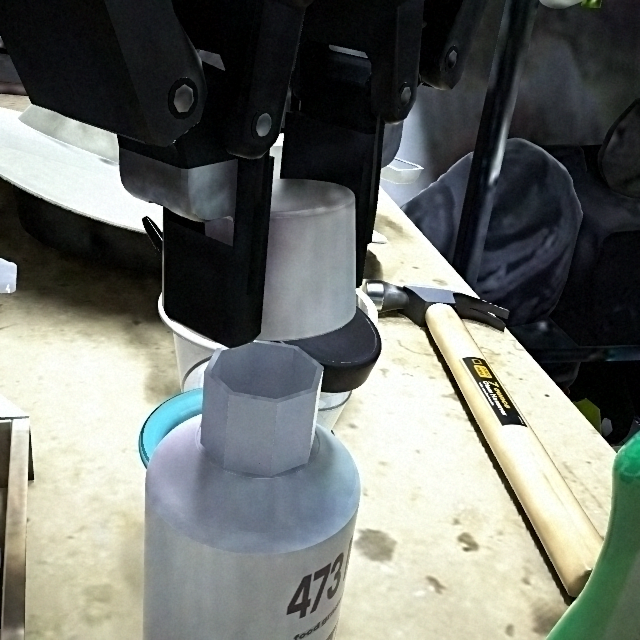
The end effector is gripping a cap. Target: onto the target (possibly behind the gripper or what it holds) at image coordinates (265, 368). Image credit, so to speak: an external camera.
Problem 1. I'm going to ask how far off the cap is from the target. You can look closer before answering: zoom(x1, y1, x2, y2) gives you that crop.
zoom(150, 120, 460, 430)
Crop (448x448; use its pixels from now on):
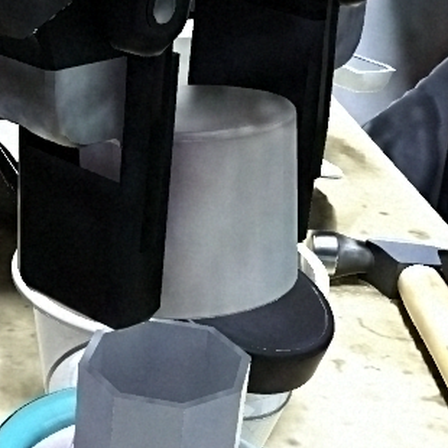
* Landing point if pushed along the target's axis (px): (179, 363)

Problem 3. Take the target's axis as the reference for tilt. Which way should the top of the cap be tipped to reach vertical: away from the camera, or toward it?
toward

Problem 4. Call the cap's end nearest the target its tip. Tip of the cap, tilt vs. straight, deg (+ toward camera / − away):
6°

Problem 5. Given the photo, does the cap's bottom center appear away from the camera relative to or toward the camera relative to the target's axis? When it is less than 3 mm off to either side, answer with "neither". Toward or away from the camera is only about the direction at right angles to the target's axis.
neither

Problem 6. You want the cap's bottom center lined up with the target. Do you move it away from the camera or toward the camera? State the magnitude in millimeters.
Away, 1.0 mm
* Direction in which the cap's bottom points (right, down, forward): [0.02, 0.93, 0.36]

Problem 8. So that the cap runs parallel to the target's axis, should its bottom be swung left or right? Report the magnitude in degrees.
Left, 8°

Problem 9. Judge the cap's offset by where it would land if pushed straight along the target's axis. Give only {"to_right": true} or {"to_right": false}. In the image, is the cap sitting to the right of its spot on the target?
{"to_right": true}

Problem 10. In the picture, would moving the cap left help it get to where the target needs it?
Yes
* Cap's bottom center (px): (188, 277)
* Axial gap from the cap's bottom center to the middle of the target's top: 14.9 mm
